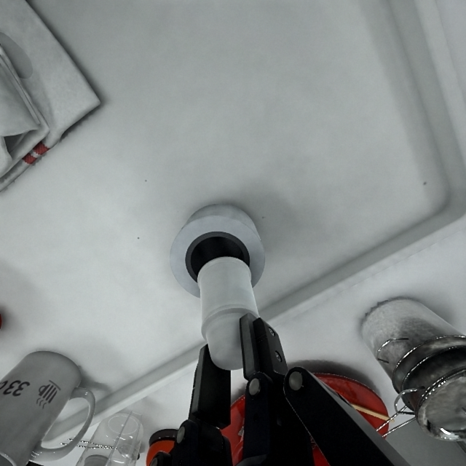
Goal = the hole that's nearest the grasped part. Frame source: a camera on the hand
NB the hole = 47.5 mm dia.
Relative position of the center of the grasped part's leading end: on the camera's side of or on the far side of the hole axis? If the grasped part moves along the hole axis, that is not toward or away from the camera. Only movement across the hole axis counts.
Far side
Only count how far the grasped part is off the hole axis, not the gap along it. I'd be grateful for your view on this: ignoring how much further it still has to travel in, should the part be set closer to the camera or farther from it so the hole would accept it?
closer
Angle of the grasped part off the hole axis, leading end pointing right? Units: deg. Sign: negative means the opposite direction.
-7.5
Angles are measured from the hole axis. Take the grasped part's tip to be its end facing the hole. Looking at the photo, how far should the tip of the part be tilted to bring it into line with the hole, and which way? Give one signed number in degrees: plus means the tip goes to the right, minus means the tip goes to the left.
7.5°
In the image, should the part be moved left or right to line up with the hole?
Left
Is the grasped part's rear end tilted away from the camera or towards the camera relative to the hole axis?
Away
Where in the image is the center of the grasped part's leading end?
(224, 278)
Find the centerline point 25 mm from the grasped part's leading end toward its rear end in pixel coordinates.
(227, 300)
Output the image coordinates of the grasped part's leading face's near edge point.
(227, 256)
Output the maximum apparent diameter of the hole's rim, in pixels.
54
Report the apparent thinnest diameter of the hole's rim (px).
49
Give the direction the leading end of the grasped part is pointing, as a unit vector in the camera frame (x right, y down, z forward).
[-0.13, -0.49, 0.86]
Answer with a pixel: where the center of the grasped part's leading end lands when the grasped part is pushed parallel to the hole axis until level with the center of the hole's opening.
(224, 273)
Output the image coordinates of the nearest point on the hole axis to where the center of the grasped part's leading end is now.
(217, 266)
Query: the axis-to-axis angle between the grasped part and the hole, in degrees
12.4
